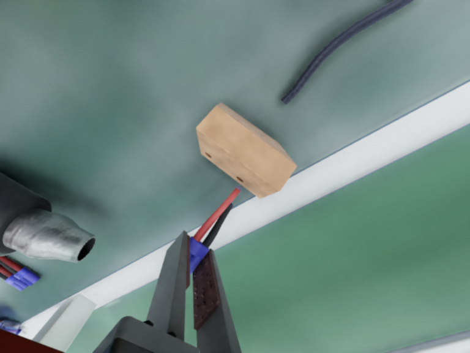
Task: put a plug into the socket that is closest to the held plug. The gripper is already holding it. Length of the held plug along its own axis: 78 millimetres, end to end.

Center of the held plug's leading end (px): (240, 186)
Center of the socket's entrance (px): (240, 179)
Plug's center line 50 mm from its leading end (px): (202, 237)
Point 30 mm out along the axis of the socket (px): (217, 208)
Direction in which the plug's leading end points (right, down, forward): [0.59, -0.78, 0.21]
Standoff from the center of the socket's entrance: 4.0 mm
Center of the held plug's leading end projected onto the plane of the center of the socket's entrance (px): (243, 182)
